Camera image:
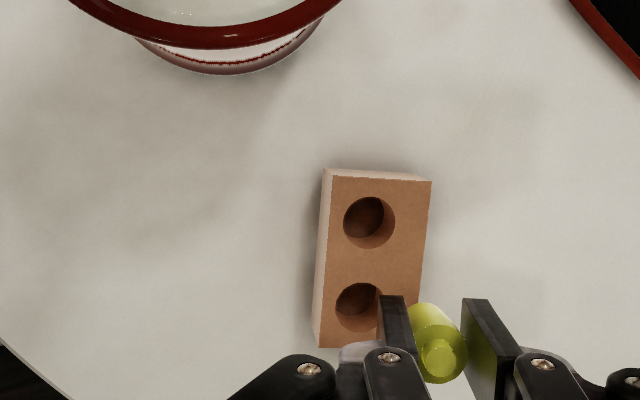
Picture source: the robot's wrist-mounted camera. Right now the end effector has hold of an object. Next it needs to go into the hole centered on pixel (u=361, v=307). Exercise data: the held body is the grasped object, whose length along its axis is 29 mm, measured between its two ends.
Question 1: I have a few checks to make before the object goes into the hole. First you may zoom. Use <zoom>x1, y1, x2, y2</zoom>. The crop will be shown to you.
<zoom>300, 170, 520, 390</zoom>
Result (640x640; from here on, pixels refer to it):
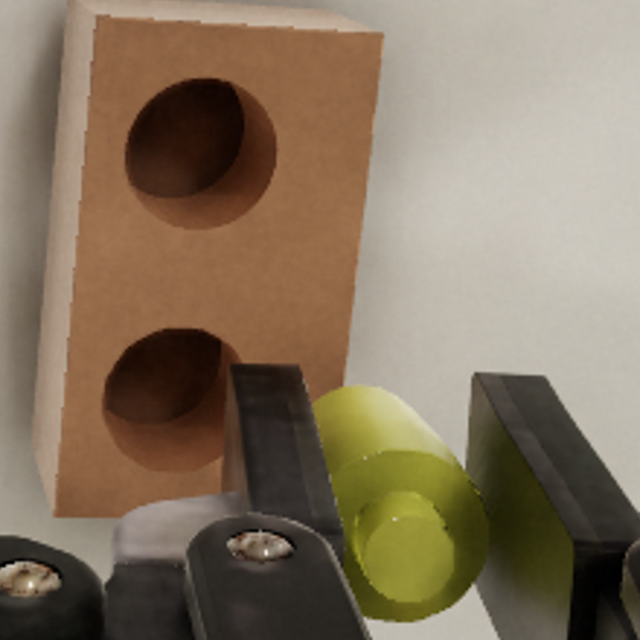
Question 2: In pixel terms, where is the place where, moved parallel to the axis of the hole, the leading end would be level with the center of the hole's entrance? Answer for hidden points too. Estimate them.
(289, 364)
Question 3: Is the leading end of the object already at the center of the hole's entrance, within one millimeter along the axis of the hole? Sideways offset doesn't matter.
no
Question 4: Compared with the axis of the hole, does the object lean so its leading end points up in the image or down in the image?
down
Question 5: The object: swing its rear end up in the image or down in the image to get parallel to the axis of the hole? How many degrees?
down, 3 degrees
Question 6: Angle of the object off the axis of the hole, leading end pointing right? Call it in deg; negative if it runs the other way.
+9
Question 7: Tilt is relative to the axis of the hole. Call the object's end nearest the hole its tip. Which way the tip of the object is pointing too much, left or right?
It points too much to the right.
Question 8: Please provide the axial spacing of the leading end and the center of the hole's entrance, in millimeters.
27.9 mm
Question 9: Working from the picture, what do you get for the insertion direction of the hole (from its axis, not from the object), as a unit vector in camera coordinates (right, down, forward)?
[-0.14, -0.17, 0.98]
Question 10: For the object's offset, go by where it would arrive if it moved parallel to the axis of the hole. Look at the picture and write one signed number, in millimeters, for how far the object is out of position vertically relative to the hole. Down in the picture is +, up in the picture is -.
-4.3 mm
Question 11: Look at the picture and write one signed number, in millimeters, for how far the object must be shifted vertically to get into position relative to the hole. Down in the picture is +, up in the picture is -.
+4.3 mm
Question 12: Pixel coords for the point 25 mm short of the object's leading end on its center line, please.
(401, 542)
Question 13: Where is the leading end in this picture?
(358, 449)
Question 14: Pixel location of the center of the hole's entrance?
(177, 400)
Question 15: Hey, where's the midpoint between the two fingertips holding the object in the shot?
(375, 453)
